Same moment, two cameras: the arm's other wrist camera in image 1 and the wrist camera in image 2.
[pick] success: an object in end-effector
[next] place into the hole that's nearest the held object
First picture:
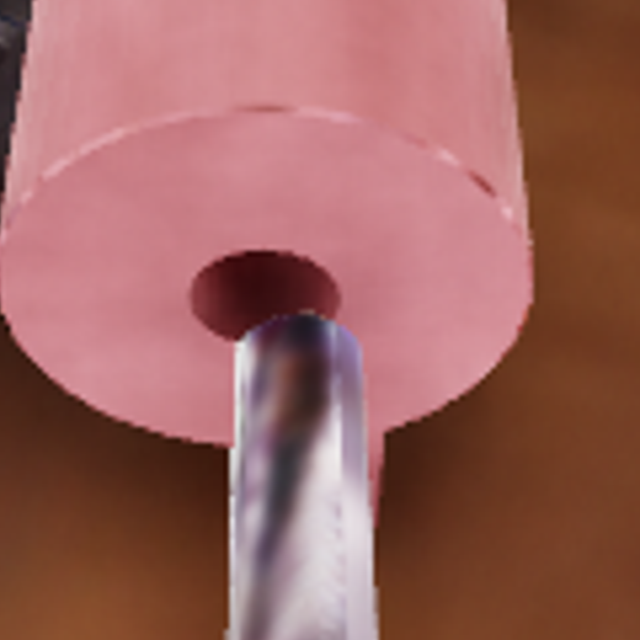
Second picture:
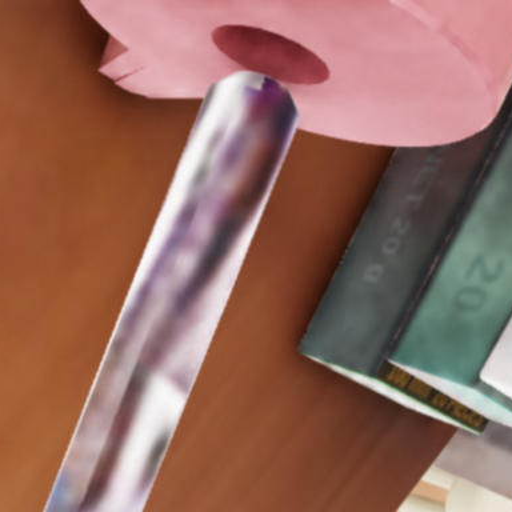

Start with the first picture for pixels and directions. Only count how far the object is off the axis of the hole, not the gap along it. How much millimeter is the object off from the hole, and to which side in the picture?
3.7 mm to the right
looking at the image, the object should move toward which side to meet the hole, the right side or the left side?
the left side
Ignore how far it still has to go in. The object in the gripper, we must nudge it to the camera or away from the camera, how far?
To the camera, 3.9 mm.
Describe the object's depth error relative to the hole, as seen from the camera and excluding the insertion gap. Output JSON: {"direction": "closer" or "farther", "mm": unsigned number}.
{"direction": "farther", "mm": 3.9}
